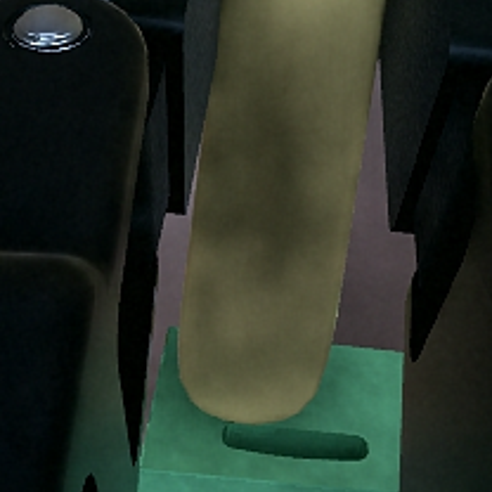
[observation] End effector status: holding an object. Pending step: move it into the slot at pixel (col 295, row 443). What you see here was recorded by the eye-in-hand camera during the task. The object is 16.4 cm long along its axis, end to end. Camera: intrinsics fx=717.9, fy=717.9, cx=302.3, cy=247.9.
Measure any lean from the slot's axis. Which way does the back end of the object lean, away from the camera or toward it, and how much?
Away from the camera, 5.8 degrees.

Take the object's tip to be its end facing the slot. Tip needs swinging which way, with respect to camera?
Away from the camera.

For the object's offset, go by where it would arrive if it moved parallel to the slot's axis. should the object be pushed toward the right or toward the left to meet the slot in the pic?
toward the right

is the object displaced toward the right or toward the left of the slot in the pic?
toward the left

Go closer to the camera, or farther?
Closer.
